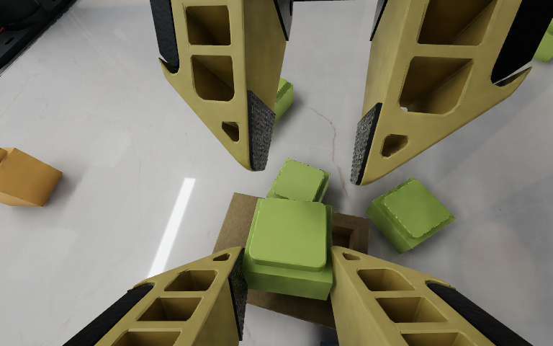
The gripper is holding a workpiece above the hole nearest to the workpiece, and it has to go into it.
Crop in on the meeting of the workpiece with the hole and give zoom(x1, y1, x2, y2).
zoom(150, 146, 350, 346)
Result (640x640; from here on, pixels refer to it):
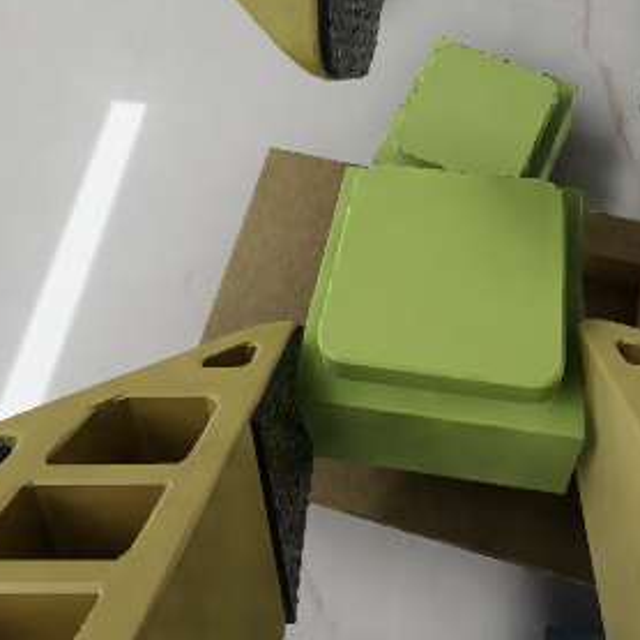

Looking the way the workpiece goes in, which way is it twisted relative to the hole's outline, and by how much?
Counterclockwise, 7°

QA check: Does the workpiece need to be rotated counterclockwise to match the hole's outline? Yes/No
No

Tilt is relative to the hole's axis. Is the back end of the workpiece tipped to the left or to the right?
right

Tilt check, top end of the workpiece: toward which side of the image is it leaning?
Right

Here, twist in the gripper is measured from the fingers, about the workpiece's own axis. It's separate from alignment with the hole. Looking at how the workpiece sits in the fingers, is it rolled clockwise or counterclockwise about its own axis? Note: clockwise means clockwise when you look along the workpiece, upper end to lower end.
clockwise

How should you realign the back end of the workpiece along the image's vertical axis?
Tilt it down

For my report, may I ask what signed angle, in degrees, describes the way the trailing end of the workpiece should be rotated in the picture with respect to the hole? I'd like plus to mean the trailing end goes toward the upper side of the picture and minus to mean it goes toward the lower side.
-16°

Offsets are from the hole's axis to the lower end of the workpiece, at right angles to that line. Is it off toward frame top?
No

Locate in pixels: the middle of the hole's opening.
(534, 348)

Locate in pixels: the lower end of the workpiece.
(448, 351)

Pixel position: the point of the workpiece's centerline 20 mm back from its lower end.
(448, 277)

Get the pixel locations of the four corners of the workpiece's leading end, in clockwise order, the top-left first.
(358, 240), (565, 263), (565, 495), (310, 456)

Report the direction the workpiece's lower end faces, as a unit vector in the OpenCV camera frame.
[0.04, 0.70, 0.72]

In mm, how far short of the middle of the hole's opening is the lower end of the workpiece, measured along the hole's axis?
Unclear from nearly end-on: probably 6 to 19 mm. A look from the side would settle it.

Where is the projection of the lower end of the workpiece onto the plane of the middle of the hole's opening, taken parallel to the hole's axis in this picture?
(452, 363)

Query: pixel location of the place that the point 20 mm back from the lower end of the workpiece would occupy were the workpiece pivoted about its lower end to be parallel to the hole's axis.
(438, 323)
